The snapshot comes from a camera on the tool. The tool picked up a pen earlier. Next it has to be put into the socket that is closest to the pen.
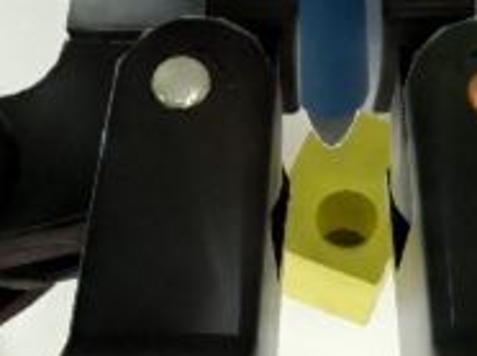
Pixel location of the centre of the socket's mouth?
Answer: [346, 218]

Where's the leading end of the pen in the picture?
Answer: [331, 137]

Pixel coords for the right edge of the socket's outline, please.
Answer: [378, 220]

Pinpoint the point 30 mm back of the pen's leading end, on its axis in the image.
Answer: [332, 32]

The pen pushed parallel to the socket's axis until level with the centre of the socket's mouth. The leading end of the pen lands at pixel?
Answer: [329, 200]

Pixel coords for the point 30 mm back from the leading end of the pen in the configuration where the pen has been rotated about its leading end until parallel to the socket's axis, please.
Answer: [334, 55]

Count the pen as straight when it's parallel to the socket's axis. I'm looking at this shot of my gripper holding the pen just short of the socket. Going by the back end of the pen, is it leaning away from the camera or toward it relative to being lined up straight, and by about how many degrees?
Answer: Away from the camera, 7°

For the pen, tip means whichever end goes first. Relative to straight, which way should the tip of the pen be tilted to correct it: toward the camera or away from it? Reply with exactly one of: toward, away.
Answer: away

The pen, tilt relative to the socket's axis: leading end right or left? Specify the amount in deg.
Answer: right, 1°

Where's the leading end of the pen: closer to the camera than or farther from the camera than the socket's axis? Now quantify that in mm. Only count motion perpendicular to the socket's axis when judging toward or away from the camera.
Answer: farther, 4 mm

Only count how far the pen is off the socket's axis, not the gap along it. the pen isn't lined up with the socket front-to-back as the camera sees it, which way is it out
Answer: back, away from the camera
